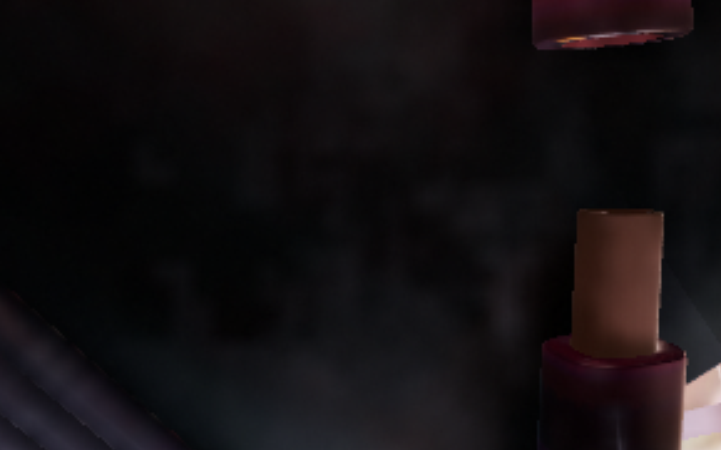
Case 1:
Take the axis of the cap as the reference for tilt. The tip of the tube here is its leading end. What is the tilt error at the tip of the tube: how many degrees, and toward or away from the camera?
5° away from the camera

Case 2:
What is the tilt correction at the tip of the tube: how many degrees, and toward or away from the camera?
5° toward the camera

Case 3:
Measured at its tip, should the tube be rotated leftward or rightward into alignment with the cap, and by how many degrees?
Leftward, 5°

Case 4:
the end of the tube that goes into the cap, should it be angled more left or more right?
left
